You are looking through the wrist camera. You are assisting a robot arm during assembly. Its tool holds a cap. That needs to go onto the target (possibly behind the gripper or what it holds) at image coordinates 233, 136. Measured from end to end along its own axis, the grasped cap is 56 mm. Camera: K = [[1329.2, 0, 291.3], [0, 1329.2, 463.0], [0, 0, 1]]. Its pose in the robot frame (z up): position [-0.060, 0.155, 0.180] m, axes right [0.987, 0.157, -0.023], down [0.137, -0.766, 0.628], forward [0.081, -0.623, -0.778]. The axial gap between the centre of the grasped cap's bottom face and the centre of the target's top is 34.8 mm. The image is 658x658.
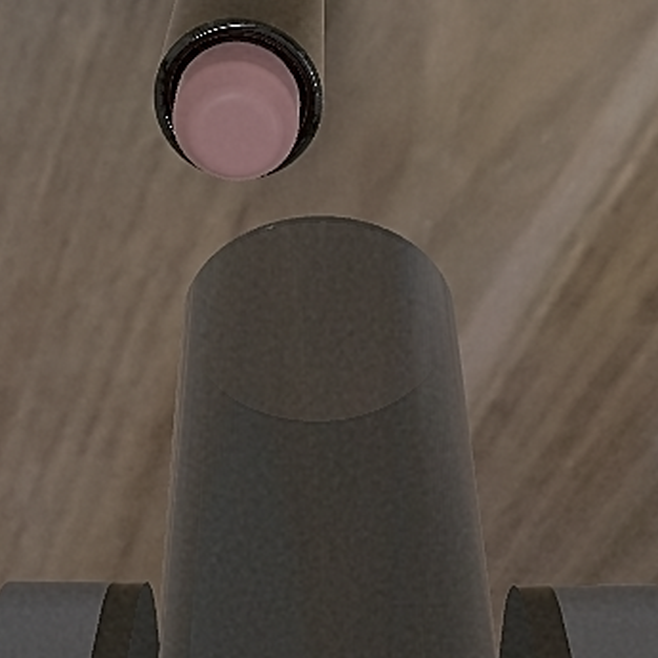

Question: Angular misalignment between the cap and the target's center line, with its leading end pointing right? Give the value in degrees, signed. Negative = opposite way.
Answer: -2
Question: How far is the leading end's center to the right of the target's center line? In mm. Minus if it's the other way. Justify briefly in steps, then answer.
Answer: Leading end at (318, 327), target at (233, 136)
Gap along the axis ≈ 34.8 mm
Pushed straight on, it lands at (321, 112)
Its miss has a component of 85.4 px right
Scale that way ≈ 11.21 px/mm
Offset = 85.4 / 11.21 = 7.6 mm
Final answer: 7.6
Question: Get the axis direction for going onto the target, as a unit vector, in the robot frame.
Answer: [0.00, 0.00, -1.00]
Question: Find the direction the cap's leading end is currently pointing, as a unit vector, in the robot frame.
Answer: [-0.04, 0.13, -0.99]
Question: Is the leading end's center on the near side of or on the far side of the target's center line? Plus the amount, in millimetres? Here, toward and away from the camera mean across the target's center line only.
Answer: 3.0 mm to the near side
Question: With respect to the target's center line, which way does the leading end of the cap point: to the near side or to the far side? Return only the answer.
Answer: near side
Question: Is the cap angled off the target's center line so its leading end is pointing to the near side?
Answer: yes
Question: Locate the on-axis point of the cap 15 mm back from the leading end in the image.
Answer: (321, 489)
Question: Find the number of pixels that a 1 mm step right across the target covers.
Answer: 11.1
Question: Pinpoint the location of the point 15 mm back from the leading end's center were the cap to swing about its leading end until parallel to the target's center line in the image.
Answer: (316, 465)
